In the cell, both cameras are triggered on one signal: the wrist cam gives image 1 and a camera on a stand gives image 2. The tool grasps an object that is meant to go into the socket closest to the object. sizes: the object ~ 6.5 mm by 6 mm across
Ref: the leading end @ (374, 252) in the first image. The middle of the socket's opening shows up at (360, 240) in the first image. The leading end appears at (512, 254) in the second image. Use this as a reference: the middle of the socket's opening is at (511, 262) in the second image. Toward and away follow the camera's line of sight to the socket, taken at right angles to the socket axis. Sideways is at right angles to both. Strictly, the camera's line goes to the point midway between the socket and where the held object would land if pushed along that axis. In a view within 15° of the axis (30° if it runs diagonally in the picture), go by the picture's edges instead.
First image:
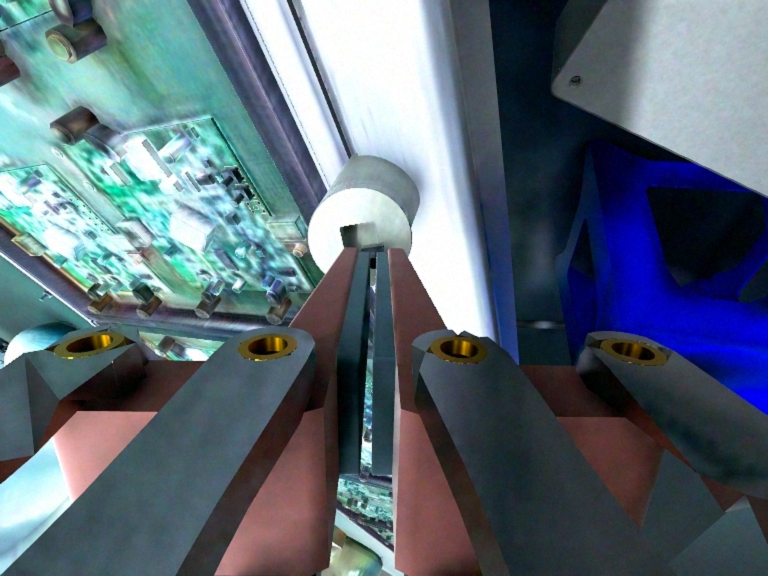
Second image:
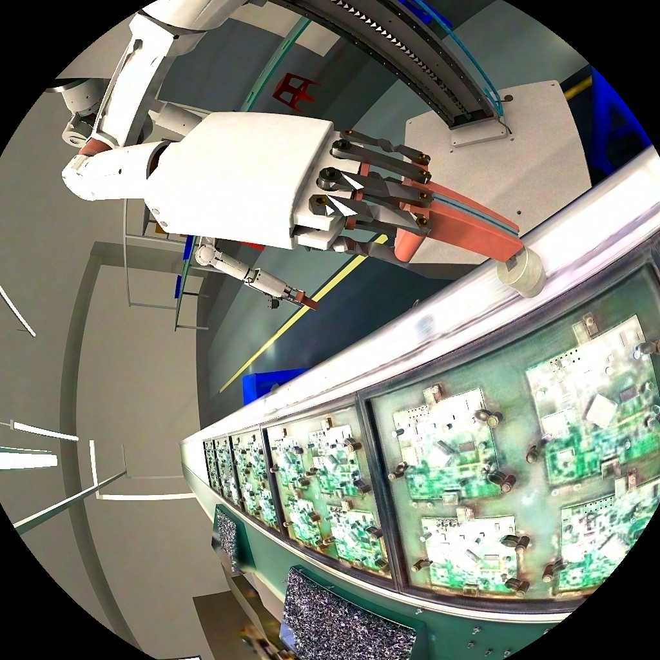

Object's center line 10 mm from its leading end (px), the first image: (373, 262)
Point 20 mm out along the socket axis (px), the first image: (355, 263)
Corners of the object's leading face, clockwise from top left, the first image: (361, 245), (383, 241), (386, 259), (364, 262)
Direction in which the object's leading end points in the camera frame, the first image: [-0.01, -0.36, 0.93]
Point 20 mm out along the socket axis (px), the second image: (489, 250)
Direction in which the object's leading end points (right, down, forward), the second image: [0.97, 0.25, 0.06]
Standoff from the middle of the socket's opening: 1 mm
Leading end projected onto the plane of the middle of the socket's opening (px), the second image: (513, 255)
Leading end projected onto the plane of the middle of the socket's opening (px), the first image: (374, 251)
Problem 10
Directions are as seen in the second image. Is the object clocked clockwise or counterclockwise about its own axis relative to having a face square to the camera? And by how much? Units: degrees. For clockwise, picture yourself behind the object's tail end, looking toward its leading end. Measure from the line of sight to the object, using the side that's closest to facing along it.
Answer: Hard to tell from this view: somewhere between 36° clockwise and 3° counterclockwise. I'd look again from closer, or from another side.
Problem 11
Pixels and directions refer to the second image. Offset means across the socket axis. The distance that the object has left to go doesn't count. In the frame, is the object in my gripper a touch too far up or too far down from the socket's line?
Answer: up
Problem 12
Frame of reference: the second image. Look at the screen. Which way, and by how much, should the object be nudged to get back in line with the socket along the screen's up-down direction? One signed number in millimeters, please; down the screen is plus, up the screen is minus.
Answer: +5 mm
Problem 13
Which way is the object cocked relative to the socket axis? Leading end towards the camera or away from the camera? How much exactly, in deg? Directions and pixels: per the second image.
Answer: Unclear from this view: probably between 6° towards and 26° away. I'd look again from closer, or from another side.
